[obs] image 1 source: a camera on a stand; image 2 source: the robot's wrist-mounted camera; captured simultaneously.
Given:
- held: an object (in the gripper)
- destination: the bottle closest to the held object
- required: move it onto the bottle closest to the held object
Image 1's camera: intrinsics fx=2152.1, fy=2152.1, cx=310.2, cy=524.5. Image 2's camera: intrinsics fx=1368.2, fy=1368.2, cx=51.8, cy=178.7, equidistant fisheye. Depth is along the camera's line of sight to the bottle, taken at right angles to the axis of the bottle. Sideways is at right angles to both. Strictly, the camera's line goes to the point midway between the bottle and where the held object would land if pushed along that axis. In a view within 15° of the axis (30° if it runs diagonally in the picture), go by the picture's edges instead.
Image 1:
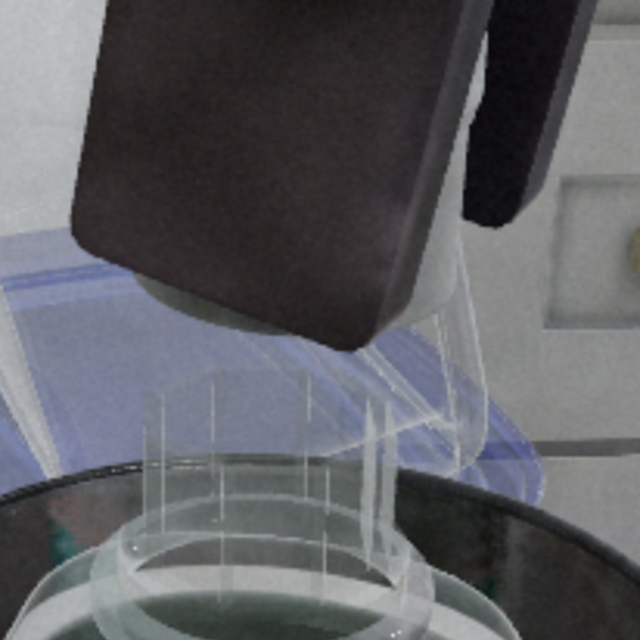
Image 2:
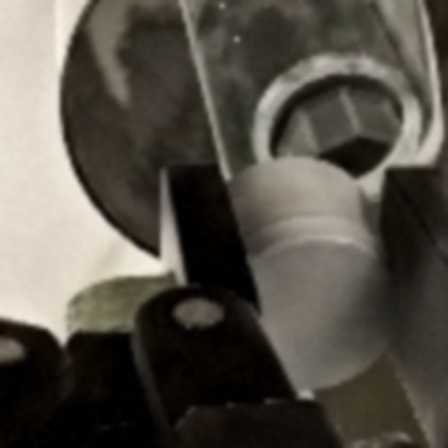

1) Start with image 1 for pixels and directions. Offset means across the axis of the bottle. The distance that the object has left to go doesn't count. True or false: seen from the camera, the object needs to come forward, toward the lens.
True

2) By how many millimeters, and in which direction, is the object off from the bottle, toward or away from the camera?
11.0 mm away from the camera

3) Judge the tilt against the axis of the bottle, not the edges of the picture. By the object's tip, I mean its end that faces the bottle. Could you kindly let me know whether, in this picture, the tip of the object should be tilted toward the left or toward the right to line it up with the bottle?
The tip should be tilted toward the right.

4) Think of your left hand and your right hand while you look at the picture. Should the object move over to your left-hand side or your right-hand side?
It should move over to the left-hand side.

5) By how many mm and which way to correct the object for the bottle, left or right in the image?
1.2 mm left
